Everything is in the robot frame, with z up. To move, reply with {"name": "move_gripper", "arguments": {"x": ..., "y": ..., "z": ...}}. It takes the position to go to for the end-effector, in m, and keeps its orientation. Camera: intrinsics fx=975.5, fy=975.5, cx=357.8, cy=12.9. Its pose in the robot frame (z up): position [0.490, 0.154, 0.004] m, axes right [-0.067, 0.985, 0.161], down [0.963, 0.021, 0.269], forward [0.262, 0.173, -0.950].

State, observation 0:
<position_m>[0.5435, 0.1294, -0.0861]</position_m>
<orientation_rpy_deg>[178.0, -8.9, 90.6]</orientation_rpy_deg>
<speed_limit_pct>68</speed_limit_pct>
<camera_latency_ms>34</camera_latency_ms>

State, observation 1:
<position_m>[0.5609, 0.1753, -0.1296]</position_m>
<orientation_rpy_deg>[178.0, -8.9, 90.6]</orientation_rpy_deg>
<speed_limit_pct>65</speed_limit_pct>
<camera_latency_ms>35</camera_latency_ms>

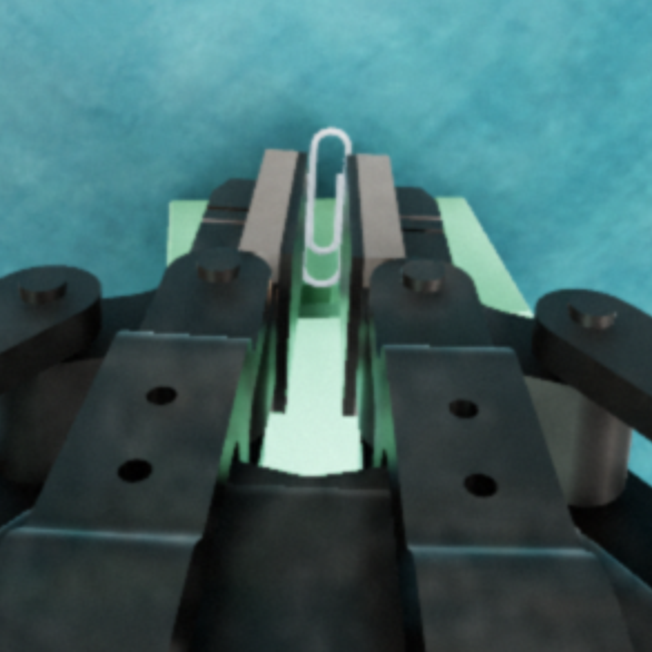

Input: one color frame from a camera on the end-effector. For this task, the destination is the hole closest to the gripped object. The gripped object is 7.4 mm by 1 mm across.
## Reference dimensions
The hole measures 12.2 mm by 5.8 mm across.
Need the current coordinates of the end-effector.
[0.5609, 0.1753, -0.1296]
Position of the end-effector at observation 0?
[0.5435, 0.1294, -0.0861]
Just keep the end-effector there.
{"name": "move_gripper", "arguments": {"x": 0.5609, "y": 0.1753, "z": -0.1296}}
